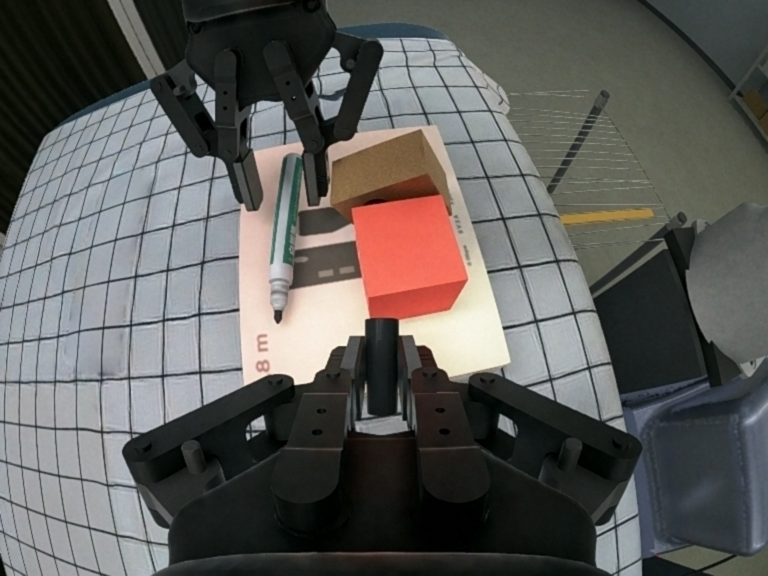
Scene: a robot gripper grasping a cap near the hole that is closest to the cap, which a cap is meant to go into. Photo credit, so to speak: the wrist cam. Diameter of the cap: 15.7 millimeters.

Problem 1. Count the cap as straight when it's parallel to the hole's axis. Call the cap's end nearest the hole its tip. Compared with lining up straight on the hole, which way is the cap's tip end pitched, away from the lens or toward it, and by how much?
Toward the lens, 9°
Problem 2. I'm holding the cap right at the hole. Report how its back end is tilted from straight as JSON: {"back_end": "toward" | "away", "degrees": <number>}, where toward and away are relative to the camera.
{"back_end": "away", "degrees": 9}
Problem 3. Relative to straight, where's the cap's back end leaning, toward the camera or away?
It's leaning away from the camera.
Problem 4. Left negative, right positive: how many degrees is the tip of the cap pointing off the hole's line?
2°
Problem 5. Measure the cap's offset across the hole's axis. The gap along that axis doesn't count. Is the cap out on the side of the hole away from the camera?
No
